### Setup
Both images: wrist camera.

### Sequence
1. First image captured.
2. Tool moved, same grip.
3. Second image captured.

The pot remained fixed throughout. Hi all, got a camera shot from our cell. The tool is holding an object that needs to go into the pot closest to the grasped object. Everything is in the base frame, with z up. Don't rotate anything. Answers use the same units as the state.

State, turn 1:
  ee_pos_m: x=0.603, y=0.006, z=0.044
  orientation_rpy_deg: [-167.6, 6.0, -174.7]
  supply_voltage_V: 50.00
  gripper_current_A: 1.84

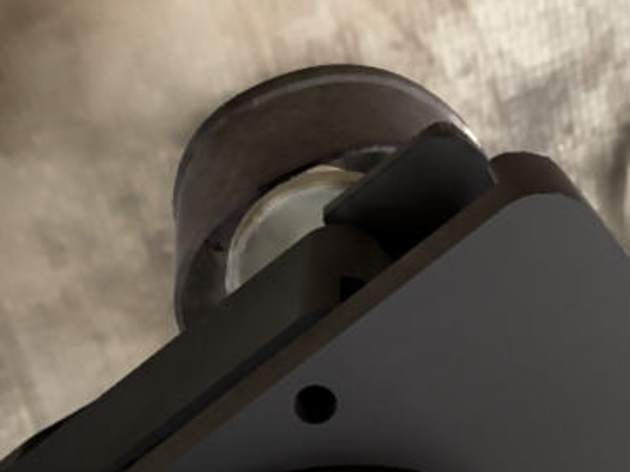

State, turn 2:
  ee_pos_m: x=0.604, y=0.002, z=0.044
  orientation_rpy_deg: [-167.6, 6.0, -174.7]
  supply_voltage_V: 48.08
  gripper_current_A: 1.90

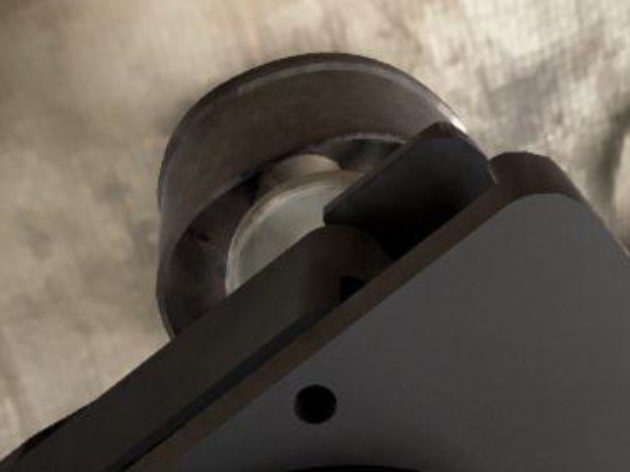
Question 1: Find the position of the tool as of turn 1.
x=0.603, y=0.006, z=0.044
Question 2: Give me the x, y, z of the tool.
x=0.604, y=0.002, z=0.044
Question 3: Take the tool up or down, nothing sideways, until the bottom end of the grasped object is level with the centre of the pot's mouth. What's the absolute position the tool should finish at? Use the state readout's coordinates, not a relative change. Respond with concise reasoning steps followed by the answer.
Now at x=0.604, y=0.002, z=0.044
Move by x=0.000, y=0.000, z=-0.005
x: 0.604 + 0.000 = 0.604
y: 0.002 + 0.000 = 0.002
z: 0.044 - 0.005 = 0.039
So: x=0.604, y=0.002, z=0.039
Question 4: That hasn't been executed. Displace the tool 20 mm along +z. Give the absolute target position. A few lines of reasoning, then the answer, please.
Now at x=0.604, y=0.002, z=0.044
Move by x=0.000, y=0.000, z=0.020
x: 0.604 + 0.000 = 0.604
y: 0.002 + 0.000 = 0.002
z: 0.044 + 0.020 = 0.064
So: x=0.604, y=0.002, z=0.064
